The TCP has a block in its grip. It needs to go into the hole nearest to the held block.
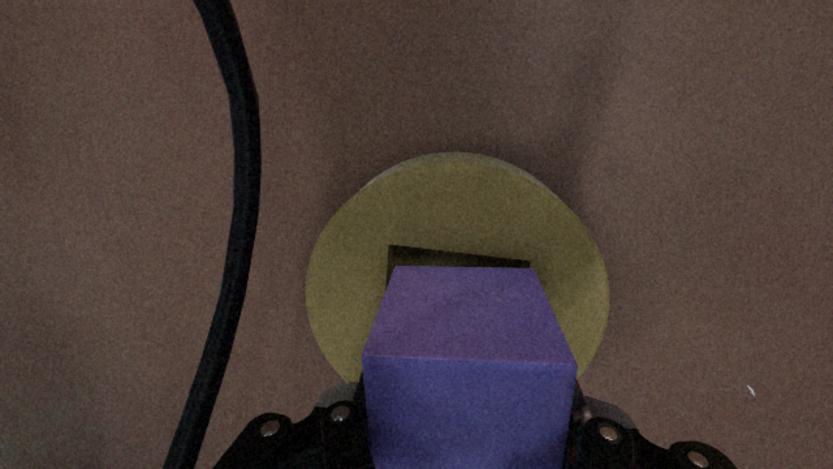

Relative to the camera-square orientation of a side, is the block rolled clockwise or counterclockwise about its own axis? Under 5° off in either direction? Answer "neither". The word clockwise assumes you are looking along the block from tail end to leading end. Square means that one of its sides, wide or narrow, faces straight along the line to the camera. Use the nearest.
neither
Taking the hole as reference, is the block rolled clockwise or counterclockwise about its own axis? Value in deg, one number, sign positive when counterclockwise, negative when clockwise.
6.5
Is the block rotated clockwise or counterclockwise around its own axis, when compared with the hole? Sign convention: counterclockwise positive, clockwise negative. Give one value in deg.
6.5
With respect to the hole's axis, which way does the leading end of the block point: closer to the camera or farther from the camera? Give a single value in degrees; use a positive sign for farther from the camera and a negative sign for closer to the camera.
-0.3
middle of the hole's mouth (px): (450, 314)
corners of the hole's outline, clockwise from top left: (388, 244), (531, 261), (505, 377), (381, 359)
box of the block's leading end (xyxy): [394, 264, 534, 381]
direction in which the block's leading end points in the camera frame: [0.11, -0.35, 0.93]
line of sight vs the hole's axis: 32.6°
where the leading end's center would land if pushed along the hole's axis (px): (461, 314)
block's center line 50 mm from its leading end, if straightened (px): (464, 412)
